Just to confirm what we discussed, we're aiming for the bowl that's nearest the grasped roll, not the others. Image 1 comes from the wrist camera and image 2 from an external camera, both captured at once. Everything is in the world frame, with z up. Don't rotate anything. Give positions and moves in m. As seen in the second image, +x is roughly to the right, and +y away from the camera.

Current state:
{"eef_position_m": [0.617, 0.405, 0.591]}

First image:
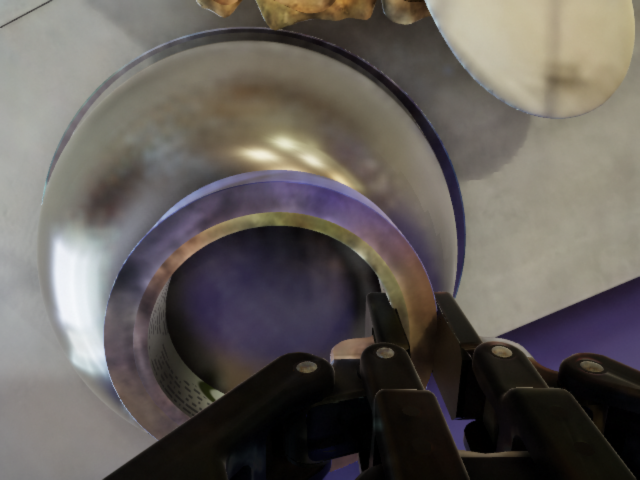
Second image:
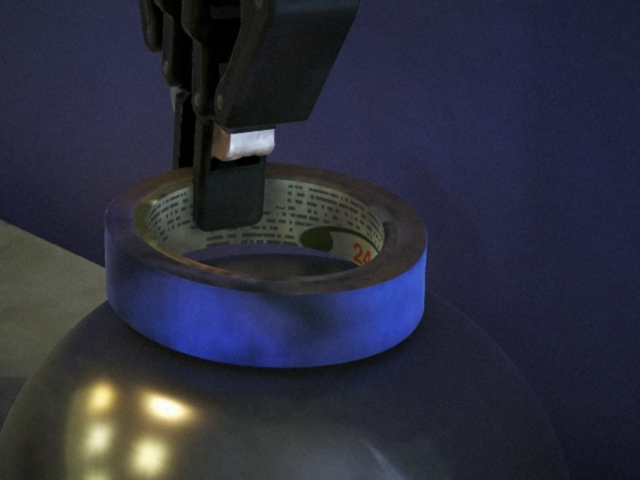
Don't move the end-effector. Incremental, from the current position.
[0.000, 0.000, 0.000]
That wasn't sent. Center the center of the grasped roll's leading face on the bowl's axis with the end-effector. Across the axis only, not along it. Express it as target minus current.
[0.007, -0.012, 0.000]
